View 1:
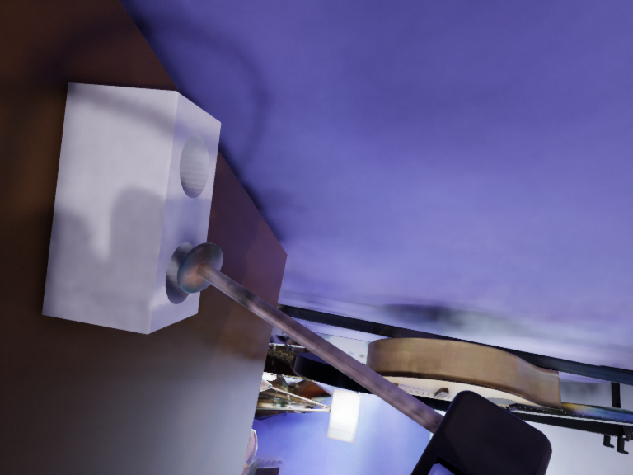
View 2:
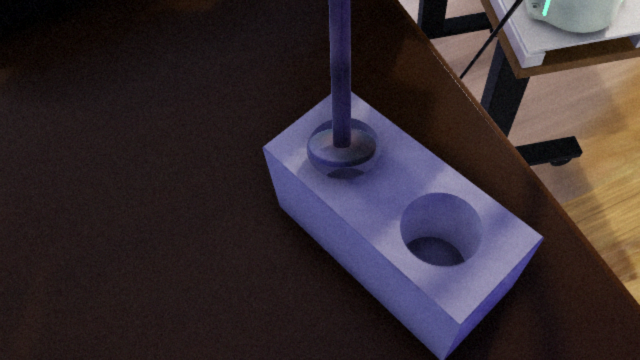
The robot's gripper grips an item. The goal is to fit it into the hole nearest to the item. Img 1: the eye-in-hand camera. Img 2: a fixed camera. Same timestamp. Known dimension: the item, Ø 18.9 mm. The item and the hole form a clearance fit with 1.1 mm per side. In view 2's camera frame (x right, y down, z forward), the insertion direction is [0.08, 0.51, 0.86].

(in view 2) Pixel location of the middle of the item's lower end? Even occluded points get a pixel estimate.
(342, 149)
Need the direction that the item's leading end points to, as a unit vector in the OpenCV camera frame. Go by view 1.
[-0.80, -0.41, 0.45]
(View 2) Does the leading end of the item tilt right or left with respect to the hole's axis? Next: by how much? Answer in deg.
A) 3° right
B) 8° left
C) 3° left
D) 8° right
C
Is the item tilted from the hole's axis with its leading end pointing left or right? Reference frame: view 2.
Left
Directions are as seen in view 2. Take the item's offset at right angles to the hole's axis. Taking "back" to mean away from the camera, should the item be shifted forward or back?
back
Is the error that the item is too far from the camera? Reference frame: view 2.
No
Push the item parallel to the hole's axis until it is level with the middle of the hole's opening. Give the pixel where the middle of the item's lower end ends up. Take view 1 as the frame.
(187, 265)
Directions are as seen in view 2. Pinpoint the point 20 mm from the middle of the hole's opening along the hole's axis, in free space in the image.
(340, 103)
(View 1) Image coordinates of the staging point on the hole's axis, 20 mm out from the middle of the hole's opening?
(237, 282)
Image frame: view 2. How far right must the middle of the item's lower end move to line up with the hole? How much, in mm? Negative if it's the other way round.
+0.4
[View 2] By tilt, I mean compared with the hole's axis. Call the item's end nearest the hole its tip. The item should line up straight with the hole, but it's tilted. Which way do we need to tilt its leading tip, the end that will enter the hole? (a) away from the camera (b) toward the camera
a
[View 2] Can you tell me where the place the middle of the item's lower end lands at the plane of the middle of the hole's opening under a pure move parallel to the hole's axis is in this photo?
(342, 158)
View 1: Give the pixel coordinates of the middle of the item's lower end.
(199, 266)
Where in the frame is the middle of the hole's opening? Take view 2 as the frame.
(343, 147)
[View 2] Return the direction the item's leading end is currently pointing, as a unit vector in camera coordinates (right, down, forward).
[0.04, 0.83, 0.56]
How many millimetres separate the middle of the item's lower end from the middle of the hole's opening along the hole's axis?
4.4 mm
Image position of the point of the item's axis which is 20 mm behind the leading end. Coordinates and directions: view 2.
(340, 83)
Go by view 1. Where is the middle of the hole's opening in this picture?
(182, 273)
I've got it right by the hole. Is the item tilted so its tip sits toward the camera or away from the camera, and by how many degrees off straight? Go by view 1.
Tip away from the camera, 16°
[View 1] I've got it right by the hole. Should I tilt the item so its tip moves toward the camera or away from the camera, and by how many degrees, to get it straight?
Tip toward the camera, 16°
